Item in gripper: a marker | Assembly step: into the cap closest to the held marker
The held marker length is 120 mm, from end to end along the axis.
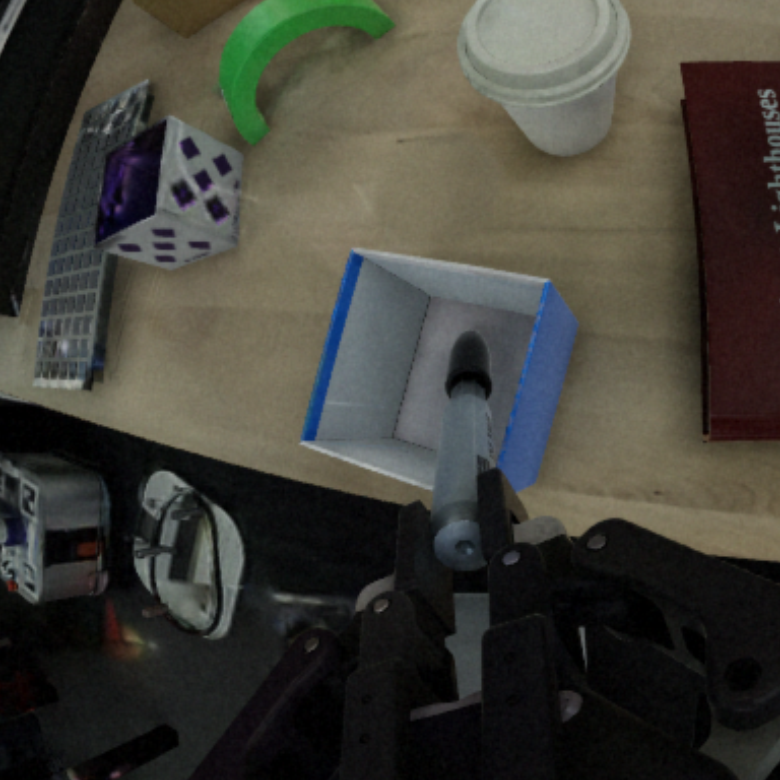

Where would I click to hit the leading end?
(468, 396)
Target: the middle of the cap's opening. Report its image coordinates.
(468, 387)
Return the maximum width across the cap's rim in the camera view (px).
38 px
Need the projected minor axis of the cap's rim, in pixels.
32 px
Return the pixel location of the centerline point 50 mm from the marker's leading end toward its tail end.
(467, 442)
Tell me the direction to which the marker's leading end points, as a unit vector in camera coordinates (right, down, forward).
[0.03, -0.31, 0.95]
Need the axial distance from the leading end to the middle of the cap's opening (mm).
3.1 mm
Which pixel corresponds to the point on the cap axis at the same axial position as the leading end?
(468, 391)
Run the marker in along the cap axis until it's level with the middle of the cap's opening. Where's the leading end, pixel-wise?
(468, 392)
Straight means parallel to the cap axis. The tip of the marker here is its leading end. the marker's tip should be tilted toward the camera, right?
yes
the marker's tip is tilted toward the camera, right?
no
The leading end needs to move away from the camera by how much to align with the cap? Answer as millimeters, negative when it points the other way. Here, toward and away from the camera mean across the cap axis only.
-2.7
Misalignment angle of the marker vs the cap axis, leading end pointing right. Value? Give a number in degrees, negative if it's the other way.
-0.8
